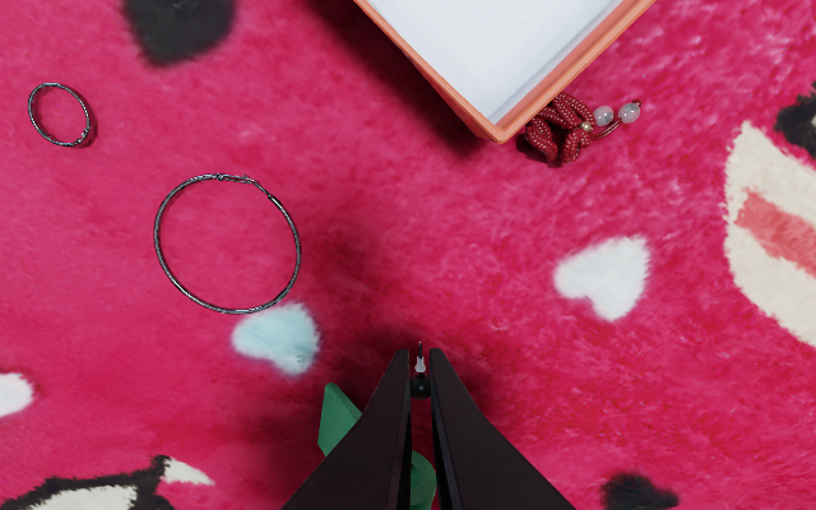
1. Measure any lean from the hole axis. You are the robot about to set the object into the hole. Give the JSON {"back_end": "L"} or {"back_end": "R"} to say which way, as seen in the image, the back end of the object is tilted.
{"back_end": "L"}
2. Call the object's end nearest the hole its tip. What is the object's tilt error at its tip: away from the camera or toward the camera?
The tip is off by 4.9° away from the camera.
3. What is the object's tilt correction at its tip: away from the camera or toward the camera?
The tip needs 4.9° toward the camera.
